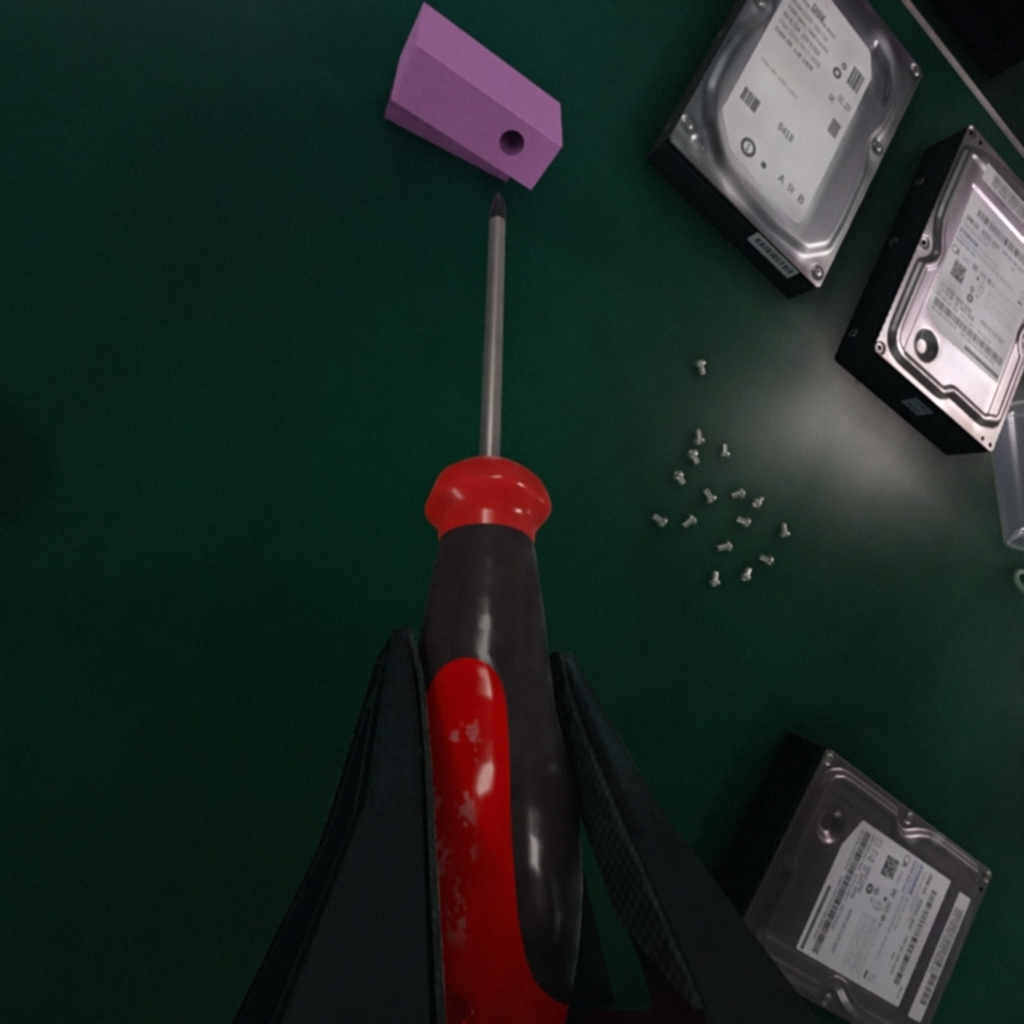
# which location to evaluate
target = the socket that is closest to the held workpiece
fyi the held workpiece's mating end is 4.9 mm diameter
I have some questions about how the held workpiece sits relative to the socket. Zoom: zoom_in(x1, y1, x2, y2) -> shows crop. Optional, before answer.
zoom_in(400, 90, 570, 260)
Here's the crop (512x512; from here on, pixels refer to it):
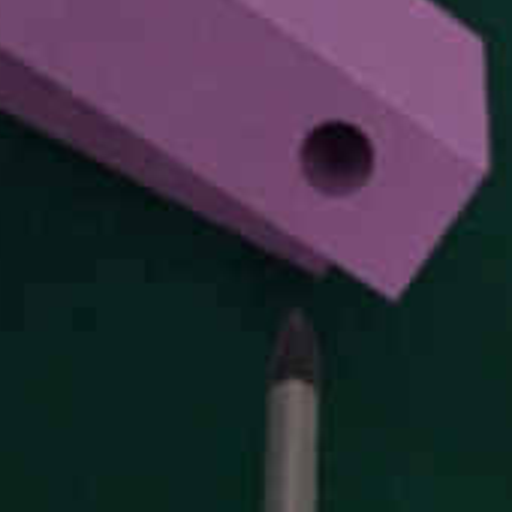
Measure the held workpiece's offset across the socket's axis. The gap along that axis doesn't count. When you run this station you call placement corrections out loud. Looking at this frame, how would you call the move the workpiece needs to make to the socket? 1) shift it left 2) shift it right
2
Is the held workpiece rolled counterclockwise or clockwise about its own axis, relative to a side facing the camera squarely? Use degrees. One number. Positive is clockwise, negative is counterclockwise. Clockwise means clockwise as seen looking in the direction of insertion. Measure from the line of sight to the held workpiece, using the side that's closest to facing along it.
29.5
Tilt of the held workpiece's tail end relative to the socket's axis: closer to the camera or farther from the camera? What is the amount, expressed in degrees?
0.8° farther
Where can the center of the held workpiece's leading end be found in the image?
(296, 314)
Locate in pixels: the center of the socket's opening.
(336, 159)
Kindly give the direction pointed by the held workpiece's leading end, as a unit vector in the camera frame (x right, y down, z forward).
[0.02, -0.87, 0.50]
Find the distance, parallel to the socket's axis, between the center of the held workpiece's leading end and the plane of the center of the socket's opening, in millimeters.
28.6 mm
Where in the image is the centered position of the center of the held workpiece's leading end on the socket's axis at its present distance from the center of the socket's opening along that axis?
(332, 315)
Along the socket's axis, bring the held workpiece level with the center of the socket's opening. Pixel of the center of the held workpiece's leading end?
(302, 159)
